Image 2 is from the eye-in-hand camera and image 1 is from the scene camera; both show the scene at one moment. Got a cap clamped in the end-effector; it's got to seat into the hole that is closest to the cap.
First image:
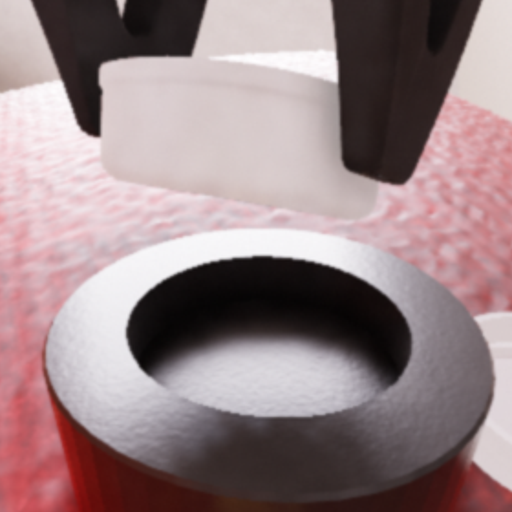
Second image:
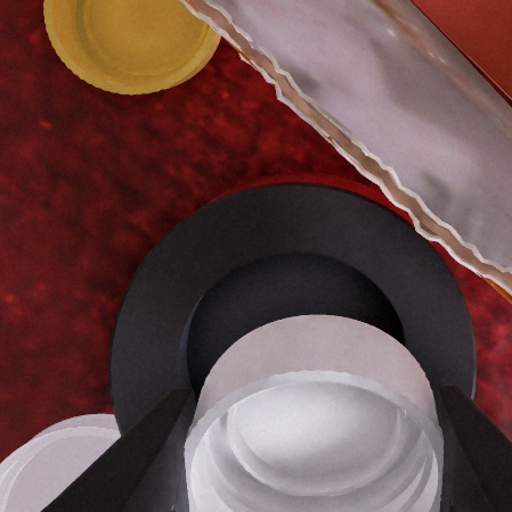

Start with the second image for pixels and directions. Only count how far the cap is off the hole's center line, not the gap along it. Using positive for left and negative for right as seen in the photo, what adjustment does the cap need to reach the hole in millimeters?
+4 mm
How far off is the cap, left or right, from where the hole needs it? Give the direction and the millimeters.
4 mm right
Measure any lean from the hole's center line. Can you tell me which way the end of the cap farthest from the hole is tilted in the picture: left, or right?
Right
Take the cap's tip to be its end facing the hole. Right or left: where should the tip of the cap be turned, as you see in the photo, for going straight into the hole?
right
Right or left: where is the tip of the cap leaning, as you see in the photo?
left
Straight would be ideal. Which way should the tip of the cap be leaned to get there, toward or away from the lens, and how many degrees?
Away from the lens, 21°
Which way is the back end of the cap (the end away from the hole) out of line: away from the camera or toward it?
Away from the camera
